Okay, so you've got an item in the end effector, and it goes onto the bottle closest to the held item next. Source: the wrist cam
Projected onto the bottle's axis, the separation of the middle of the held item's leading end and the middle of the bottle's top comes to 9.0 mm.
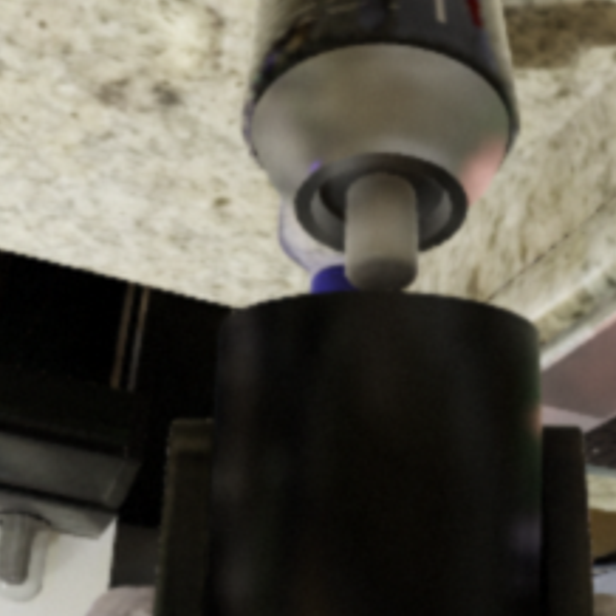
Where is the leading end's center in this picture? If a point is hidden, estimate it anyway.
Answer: (379, 337)

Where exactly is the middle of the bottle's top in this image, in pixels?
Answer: (381, 278)

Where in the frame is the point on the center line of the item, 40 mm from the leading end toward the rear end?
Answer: (372, 588)

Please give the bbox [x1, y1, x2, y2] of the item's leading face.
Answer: [219, 289, 539, 370]

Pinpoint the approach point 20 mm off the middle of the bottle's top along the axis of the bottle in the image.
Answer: (380, 389)

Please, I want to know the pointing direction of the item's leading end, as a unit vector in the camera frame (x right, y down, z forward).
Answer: [0.04, -0.98, 0.20]

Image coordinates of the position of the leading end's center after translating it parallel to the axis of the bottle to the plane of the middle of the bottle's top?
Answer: (379, 290)

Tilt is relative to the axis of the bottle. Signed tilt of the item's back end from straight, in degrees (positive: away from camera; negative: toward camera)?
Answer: +14°

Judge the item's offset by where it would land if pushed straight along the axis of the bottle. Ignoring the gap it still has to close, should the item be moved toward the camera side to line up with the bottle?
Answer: Yes
